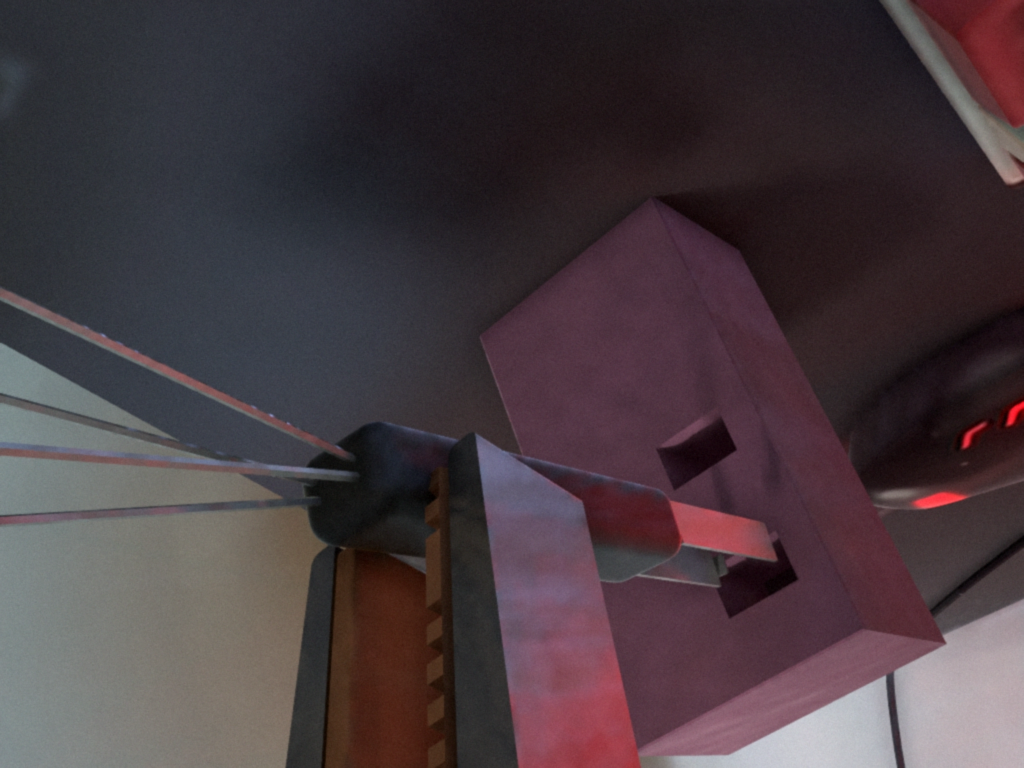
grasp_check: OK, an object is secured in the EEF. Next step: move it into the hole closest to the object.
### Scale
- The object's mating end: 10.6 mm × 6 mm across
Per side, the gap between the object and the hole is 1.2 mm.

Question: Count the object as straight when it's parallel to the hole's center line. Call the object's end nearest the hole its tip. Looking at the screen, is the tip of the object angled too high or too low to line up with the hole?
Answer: Too high
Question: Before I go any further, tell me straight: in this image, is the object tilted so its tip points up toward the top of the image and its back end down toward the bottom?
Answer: Yes
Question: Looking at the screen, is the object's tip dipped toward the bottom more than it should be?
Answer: No
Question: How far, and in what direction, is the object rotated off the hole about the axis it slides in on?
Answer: 6.0 degrees clockwise
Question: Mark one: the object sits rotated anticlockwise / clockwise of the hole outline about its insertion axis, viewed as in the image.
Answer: clockwise
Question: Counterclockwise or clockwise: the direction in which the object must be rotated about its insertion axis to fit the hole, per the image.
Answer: counterclockwise
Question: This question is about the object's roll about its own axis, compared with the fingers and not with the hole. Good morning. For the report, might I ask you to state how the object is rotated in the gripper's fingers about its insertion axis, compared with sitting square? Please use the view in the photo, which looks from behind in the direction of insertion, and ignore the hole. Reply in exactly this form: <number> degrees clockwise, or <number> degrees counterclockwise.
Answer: 7.1 degrees clockwise
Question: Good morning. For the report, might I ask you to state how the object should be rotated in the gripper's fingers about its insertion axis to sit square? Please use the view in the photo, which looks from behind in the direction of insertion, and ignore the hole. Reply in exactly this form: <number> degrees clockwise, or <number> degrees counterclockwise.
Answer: 7.1 degrees counterclockwise
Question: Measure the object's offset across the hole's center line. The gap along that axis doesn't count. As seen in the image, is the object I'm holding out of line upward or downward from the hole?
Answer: upward
